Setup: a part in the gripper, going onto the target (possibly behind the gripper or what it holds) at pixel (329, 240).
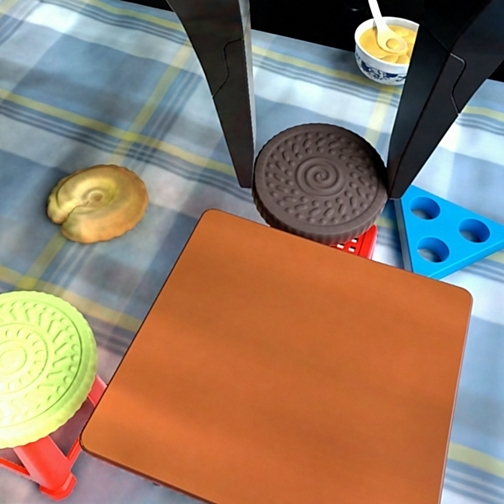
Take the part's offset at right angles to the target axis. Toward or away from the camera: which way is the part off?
Away from the camera
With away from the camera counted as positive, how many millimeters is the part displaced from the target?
15.6 mm
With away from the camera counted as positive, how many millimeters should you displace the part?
-15.6 mm
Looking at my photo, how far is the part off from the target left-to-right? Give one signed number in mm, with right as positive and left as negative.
-7.8 mm
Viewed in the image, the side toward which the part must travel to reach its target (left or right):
Right
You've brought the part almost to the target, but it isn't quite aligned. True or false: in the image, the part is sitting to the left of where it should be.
True
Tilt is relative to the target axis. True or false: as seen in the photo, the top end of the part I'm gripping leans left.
False
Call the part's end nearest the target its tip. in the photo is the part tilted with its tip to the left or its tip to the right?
left
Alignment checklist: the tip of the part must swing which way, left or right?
right
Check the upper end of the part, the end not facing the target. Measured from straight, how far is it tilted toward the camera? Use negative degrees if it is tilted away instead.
9°
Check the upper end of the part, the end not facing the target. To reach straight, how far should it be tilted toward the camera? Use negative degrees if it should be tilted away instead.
-9°
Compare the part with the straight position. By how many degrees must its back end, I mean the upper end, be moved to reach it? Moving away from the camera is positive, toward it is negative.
+9°
